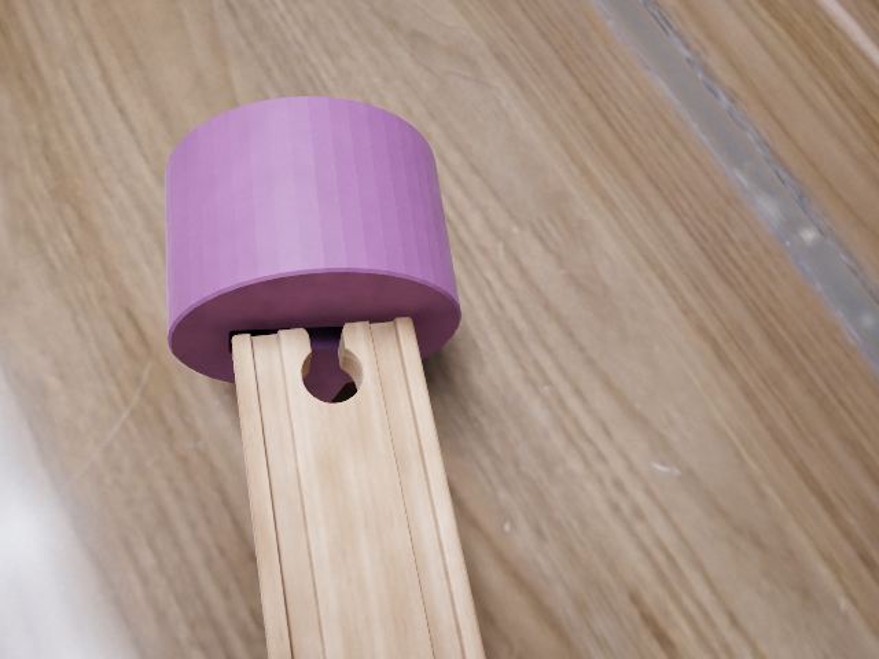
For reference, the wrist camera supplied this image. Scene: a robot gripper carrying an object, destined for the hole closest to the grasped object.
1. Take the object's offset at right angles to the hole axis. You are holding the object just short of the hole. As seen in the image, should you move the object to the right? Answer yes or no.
No
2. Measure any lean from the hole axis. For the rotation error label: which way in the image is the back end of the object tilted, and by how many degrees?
Right, 3.5°
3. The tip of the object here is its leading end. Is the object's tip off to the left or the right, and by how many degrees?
The left, 3.5°
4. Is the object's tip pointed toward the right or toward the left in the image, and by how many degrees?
Toward the left, 3.5°
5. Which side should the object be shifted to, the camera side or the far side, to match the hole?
The far side, 5.2 mm.
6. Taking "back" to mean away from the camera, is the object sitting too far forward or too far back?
too far forward
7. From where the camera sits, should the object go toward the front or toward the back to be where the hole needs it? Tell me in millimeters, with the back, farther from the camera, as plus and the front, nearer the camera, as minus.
+5.2 mm
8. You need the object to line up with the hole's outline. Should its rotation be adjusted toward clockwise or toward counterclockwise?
It should be adjusted toward clockwise.
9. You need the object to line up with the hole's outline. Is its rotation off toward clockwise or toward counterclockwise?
It's off toward counterclockwise.
